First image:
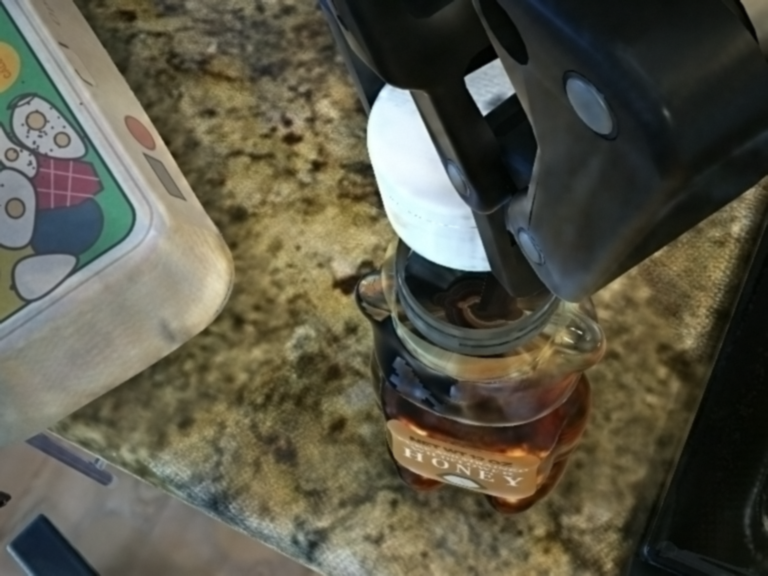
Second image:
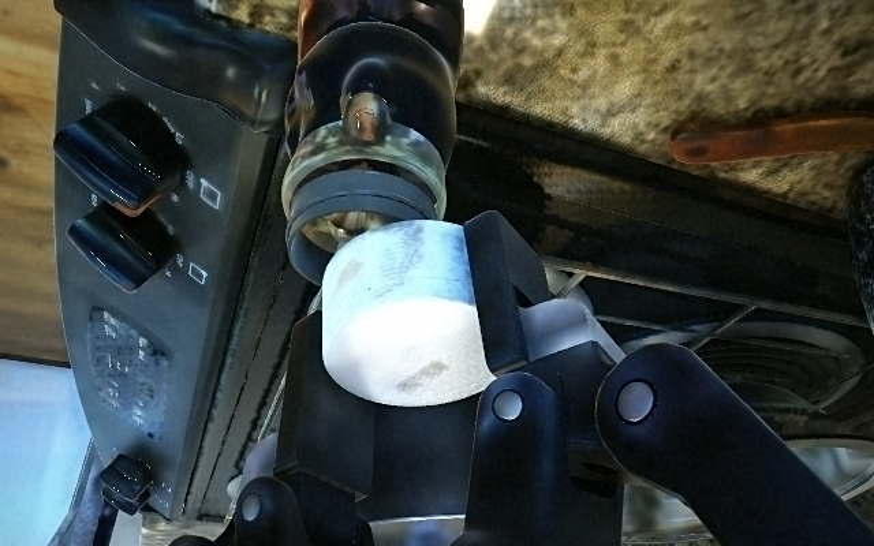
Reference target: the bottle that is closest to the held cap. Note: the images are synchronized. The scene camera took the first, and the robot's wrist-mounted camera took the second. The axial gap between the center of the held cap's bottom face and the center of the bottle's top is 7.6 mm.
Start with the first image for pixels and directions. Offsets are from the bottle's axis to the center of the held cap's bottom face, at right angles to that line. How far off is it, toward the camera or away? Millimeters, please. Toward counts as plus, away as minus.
-12.5 mm
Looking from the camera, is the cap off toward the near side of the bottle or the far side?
Far side
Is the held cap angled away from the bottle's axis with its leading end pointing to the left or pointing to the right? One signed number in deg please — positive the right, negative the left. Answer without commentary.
7
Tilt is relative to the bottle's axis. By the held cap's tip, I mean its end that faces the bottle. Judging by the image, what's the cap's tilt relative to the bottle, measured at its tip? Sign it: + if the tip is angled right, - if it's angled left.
7°
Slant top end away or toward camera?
toward
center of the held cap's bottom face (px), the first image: (486, 179)
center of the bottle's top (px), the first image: (480, 254)
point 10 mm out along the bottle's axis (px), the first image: (480, 231)
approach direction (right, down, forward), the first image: [0.09, 0.40, 0.91]
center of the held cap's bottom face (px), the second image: (417, 286)
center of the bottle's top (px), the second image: (361, 256)
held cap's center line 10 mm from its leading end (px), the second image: (419, 322)
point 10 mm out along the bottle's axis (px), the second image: (359, 294)
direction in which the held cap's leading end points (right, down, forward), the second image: [-0.08, -0.75, 0.66]
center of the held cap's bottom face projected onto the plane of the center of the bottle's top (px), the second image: (417, 258)
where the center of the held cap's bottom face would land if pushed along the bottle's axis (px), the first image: (486, 199)
